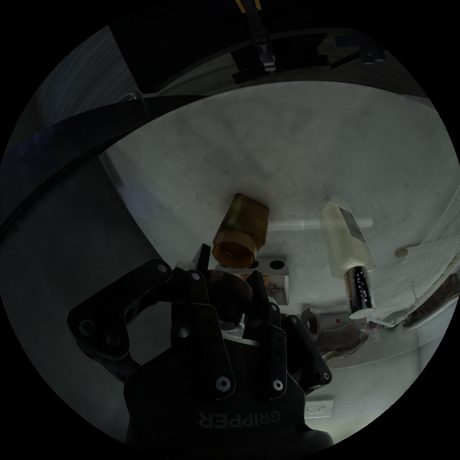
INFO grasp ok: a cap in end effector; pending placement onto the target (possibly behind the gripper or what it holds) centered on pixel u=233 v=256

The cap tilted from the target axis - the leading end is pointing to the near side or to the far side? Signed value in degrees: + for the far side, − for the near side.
+5
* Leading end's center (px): [223, 286]
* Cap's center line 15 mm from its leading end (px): [218, 303]
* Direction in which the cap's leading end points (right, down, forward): [0.22, -0.61, 0.76]
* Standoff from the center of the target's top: 29.5 mm
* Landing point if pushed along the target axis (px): [232, 256]
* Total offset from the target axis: 1.0 mm
